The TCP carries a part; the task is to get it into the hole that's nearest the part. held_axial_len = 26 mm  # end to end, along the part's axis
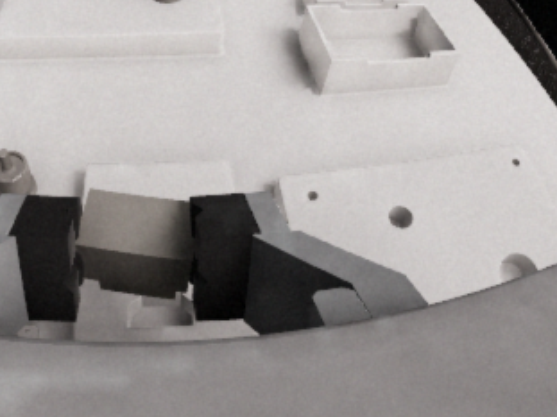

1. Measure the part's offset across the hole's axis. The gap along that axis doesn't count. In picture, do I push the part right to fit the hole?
Yes
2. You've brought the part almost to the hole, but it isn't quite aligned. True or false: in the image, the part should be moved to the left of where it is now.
False
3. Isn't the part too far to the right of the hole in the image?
No
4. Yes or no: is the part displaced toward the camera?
Yes
